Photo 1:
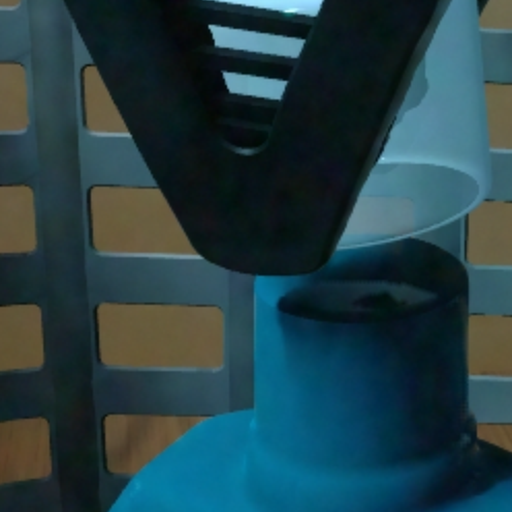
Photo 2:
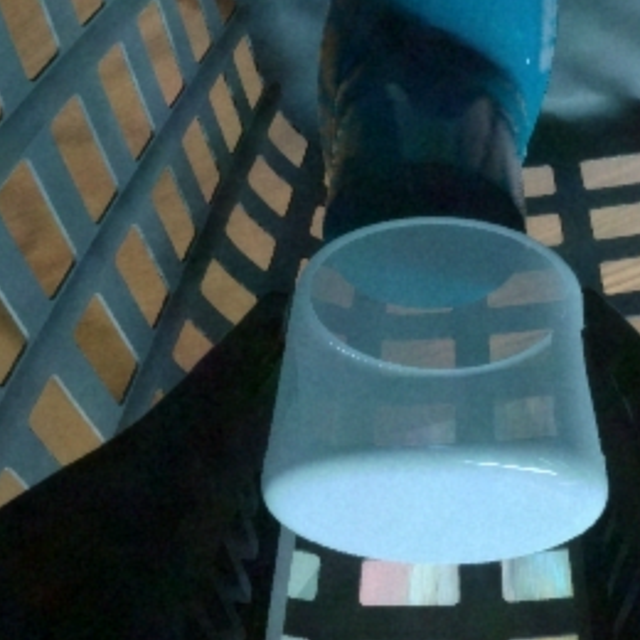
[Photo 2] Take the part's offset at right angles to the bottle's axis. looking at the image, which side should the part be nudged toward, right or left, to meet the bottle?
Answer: left
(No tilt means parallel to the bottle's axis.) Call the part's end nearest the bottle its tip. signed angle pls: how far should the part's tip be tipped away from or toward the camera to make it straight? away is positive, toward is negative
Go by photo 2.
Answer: +7°
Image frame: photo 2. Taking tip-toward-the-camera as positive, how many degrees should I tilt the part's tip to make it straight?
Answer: -7 degrees
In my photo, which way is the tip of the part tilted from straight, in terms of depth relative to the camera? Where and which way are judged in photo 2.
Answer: Toward the camera
